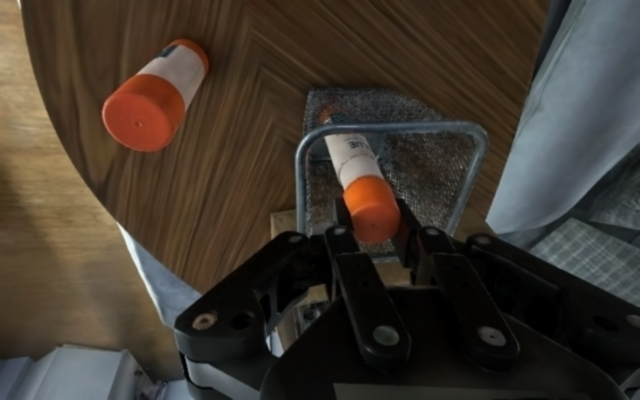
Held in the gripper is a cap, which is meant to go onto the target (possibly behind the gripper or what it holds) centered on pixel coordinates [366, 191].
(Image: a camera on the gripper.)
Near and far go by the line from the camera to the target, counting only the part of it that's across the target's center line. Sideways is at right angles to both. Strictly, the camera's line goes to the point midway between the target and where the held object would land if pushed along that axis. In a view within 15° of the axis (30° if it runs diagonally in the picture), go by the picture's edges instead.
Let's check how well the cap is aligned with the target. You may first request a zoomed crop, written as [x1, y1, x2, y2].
[320, 150, 420, 250]
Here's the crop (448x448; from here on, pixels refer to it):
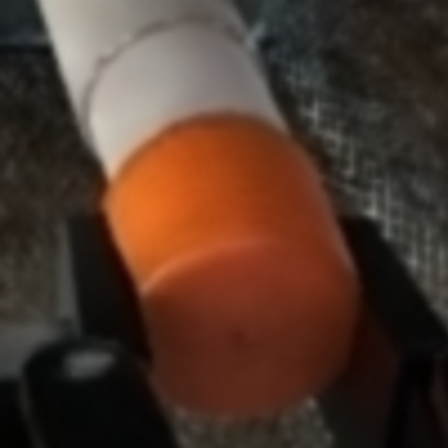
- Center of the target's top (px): [210, 187]
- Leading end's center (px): [211, 210]
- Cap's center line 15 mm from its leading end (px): [231, 283]
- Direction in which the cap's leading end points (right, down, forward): [-0.02, -0.58, 0.81]
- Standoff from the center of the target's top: 3.8 mm
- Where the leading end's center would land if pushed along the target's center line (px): [203, 192]
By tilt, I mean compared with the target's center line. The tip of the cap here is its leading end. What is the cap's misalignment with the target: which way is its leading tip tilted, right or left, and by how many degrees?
Right, 5 degrees
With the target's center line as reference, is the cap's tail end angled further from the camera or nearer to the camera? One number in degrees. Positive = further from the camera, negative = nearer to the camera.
-6
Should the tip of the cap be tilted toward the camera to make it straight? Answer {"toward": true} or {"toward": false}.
{"toward": true}
